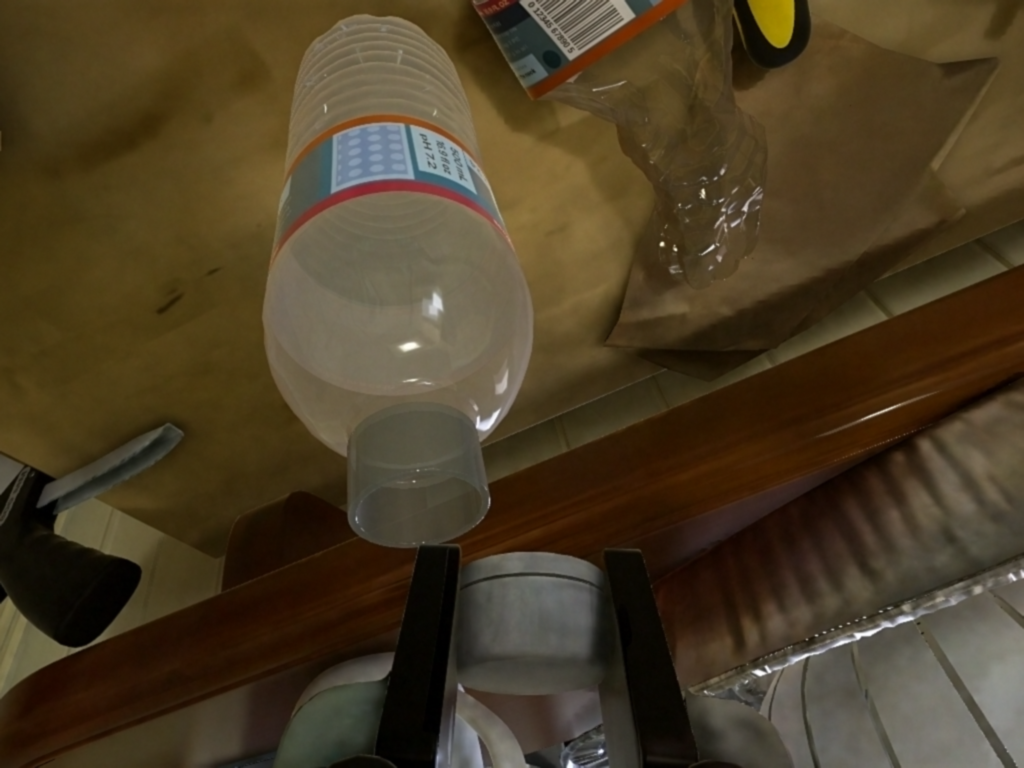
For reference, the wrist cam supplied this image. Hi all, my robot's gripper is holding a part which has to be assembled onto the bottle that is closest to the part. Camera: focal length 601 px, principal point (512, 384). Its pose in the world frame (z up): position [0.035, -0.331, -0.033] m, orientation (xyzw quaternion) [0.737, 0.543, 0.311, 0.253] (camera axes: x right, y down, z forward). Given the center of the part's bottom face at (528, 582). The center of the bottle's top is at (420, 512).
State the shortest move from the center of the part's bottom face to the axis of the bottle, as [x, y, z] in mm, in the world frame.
[-6.2, -16.0, 0.0]

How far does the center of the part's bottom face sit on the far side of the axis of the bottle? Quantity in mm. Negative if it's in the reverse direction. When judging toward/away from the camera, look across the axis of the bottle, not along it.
+3.1

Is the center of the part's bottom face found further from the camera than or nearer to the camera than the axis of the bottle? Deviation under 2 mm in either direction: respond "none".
further

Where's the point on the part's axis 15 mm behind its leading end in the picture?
(530, 675)

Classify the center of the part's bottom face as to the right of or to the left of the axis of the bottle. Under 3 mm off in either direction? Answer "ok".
right

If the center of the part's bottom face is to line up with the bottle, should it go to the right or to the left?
left

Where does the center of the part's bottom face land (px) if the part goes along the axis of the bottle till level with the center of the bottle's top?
(511, 505)

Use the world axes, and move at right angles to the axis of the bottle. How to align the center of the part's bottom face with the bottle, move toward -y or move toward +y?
-y

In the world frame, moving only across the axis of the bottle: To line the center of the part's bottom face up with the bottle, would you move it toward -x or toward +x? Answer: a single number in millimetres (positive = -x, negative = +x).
+6.2

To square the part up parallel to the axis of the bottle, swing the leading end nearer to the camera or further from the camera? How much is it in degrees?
further, 4.1°

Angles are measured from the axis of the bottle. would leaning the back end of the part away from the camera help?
no

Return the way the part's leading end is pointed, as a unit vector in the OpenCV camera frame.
[0.00, -0.77, 0.63]

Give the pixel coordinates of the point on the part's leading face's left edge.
(451, 582)

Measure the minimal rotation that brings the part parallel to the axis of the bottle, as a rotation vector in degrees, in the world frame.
[-11, -2, 0]

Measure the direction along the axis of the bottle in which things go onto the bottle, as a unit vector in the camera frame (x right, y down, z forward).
[-0.18, -0.71, 0.68]

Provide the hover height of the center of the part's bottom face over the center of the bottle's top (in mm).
15.6 mm

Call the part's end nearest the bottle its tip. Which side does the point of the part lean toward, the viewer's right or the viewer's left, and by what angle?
The viewer's right, 10.6°

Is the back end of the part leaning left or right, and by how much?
Left, 10.6°

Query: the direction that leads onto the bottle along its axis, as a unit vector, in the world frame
[0.00, 0.00, -1.00]
